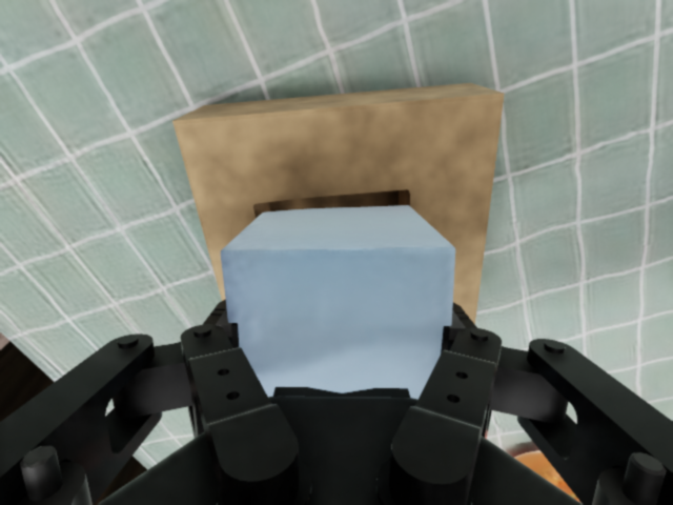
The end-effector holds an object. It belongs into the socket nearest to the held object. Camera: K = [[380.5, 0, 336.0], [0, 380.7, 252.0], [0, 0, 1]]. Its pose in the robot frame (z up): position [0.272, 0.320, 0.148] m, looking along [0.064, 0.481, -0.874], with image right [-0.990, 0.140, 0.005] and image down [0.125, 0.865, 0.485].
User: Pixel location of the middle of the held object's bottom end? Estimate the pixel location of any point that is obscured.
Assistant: [337, 280]
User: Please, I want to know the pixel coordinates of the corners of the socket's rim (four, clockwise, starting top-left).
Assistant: [252, 201], [410, 189], [408, 319], [277, 327]
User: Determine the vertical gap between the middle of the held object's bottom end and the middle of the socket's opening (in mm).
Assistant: 13.2 mm
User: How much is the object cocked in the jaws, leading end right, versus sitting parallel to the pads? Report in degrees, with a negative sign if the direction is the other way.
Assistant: 0
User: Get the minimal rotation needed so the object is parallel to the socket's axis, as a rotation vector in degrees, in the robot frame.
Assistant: [-13, 2, 0]
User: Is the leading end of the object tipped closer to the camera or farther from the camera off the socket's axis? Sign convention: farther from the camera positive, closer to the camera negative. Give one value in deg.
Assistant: 14
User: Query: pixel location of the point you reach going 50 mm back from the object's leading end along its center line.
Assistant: [338, 326]
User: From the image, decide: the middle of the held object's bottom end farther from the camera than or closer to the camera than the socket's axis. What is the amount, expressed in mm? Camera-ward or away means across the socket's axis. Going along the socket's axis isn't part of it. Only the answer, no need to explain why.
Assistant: Farther, 0.3 mm
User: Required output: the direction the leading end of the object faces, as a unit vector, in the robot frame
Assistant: [0.03, 0.23, -0.97]
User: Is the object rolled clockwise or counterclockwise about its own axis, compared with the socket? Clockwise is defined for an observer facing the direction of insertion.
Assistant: Clockwise
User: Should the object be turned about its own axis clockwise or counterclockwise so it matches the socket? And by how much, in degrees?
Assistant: Counterclockwise, 3 degrees
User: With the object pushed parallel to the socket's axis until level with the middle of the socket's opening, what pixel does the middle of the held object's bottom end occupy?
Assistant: [337, 266]
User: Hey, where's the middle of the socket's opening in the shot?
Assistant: [337, 265]
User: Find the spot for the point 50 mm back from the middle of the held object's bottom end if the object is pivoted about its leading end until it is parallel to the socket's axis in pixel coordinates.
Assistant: [338, 353]
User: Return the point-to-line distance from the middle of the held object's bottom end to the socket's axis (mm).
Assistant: 0.3 mm
